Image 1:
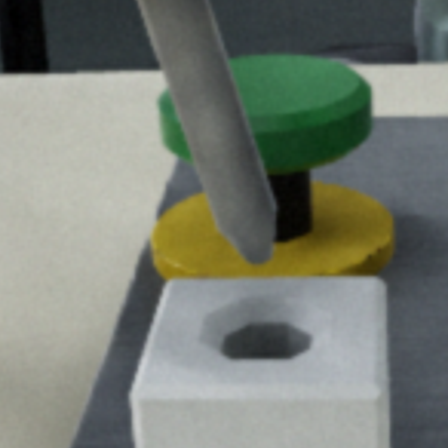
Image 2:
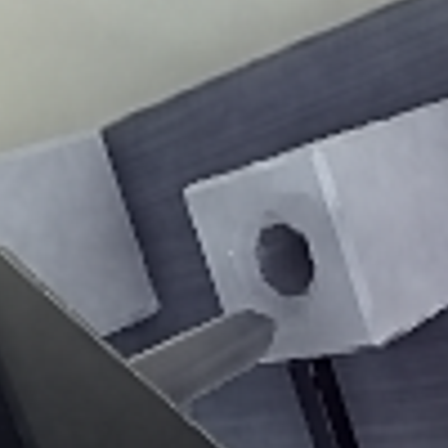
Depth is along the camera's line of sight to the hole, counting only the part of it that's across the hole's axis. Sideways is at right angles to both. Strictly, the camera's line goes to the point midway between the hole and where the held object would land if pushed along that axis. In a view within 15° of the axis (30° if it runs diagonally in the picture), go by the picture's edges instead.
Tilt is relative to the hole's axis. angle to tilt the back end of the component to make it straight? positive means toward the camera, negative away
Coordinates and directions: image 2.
-14°
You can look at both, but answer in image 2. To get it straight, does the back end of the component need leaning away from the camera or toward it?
Away from the camera
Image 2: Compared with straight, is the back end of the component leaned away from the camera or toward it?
Toward the camera
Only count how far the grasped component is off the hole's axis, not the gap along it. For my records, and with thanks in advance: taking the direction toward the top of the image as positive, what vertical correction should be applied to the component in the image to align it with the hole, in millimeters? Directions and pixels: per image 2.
+6.0 mm
